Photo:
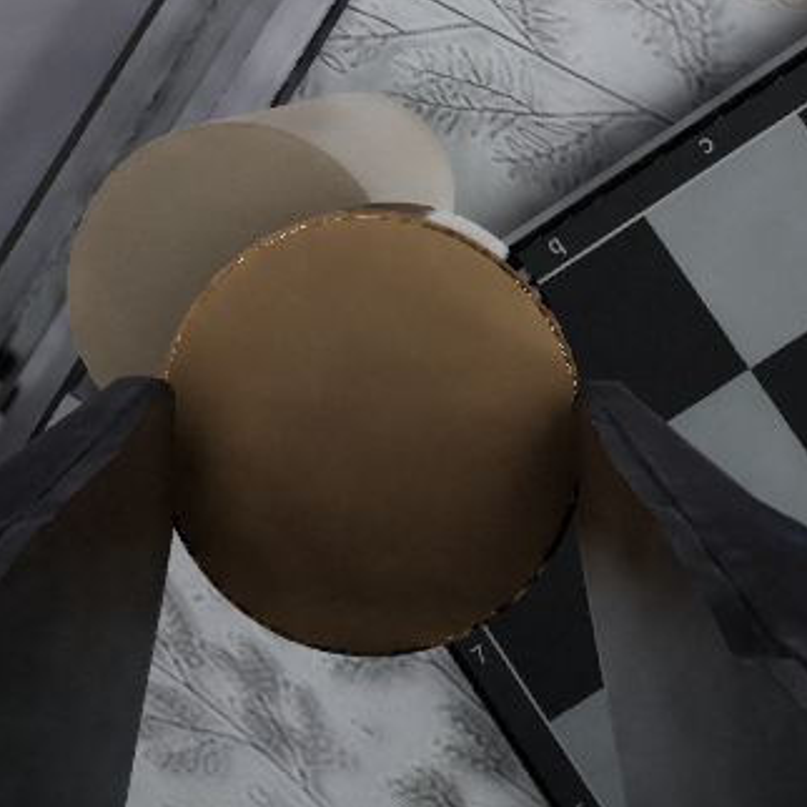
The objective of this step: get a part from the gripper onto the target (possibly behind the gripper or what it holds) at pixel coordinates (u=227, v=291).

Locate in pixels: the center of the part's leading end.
(392, 376)
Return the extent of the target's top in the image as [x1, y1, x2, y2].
[65, 123, 394, 460]
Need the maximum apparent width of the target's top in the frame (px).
340 px
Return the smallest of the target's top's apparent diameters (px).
326 px
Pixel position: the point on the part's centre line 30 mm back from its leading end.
(372, 420)
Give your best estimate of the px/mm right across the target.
7.7
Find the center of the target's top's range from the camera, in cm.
18.3 cm
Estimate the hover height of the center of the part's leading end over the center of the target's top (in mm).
2.7 mm
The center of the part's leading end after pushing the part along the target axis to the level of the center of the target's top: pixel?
(394, 371)
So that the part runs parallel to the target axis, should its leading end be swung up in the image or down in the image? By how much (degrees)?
up, 4.7 degrees
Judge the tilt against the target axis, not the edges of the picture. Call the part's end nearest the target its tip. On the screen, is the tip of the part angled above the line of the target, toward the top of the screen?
No
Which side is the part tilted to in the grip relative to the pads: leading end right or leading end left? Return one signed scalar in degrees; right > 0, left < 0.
2.9
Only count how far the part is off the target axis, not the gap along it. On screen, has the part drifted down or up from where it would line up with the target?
Down
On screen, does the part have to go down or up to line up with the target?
Up
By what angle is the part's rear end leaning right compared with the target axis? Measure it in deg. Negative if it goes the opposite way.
2.0
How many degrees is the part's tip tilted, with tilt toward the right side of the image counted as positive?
-2.0°
